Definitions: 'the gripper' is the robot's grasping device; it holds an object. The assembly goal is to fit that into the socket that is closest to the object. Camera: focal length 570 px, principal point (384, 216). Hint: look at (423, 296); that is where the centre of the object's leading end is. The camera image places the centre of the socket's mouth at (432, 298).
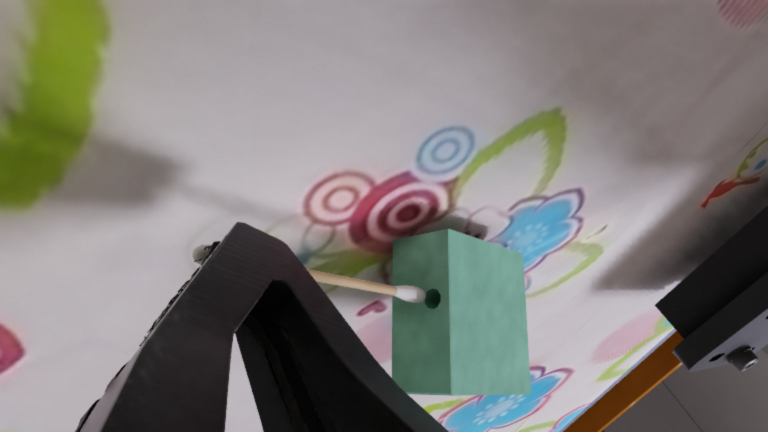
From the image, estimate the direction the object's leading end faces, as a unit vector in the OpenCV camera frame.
[0.66, 0.22, 0.72]
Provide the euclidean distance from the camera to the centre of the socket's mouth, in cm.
14.9 cm
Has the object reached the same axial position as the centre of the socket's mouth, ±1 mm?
yes
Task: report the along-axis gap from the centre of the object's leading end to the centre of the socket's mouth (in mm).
0.2
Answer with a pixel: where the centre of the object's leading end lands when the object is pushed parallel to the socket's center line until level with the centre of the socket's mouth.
(424, 296)
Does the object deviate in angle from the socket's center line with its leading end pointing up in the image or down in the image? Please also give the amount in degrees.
0 degrees
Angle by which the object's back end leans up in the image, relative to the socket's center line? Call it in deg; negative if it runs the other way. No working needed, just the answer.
0
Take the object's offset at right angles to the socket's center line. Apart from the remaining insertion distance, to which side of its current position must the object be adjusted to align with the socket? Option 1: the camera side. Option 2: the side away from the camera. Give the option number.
1
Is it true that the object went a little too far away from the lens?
Yes
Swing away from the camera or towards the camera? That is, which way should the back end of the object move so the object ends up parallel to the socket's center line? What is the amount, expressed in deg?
1 degree away
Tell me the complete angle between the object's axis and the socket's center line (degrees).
1
